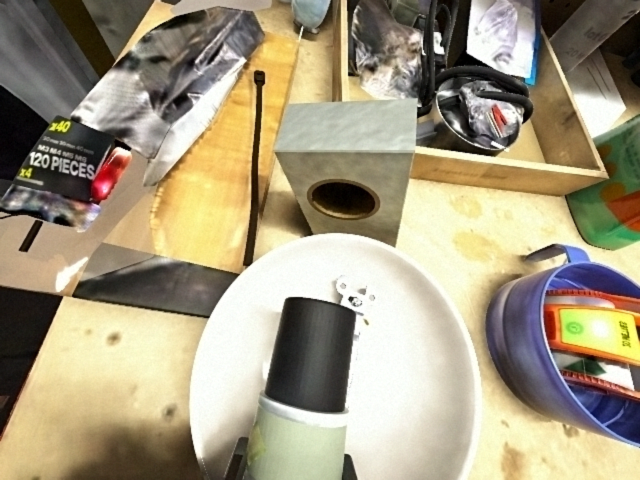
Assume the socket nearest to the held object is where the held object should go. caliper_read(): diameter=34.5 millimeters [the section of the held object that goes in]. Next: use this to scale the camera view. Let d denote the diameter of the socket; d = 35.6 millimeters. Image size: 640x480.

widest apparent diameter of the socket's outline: 64 px
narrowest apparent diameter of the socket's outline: 35 px
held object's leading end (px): [320, 303]
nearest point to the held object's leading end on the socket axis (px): [325, 304]
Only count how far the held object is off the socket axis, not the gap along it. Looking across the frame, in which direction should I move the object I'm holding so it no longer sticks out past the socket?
To the right.
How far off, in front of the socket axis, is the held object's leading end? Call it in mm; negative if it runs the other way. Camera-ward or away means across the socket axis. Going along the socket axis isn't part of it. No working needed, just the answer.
0
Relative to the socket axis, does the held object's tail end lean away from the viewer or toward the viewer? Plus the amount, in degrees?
away, 2°
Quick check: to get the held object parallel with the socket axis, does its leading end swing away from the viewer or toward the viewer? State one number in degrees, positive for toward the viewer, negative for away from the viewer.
-2
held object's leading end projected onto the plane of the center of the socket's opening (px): [338, 201]
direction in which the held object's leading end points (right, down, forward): [0.18, -0.92, 0.34]
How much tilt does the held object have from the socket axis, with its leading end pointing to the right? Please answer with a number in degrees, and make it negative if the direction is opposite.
0
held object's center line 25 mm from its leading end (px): [310, 362]
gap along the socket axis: 56 mm
